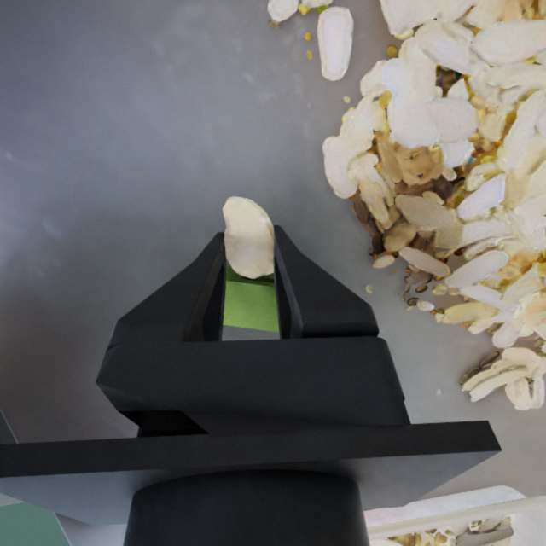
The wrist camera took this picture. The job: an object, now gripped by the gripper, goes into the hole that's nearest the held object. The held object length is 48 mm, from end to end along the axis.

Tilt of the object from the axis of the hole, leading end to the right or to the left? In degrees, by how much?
Right, 9 deg
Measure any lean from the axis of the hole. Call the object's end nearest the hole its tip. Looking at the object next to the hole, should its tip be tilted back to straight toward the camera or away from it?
Its tip should be tilted back toward the camera.
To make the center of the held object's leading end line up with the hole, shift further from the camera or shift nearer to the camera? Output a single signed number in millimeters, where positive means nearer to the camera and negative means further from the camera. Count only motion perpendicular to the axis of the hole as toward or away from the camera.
-0.9
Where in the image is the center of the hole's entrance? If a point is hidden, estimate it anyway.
(267, 280)
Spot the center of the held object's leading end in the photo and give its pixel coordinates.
(256, 277)
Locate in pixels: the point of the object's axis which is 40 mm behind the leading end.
(243, 212)
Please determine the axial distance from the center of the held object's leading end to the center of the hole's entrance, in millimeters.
2.0 mm
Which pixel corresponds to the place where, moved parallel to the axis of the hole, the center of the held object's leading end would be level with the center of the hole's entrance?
(255, 280)
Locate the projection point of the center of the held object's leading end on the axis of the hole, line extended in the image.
(267, 277)
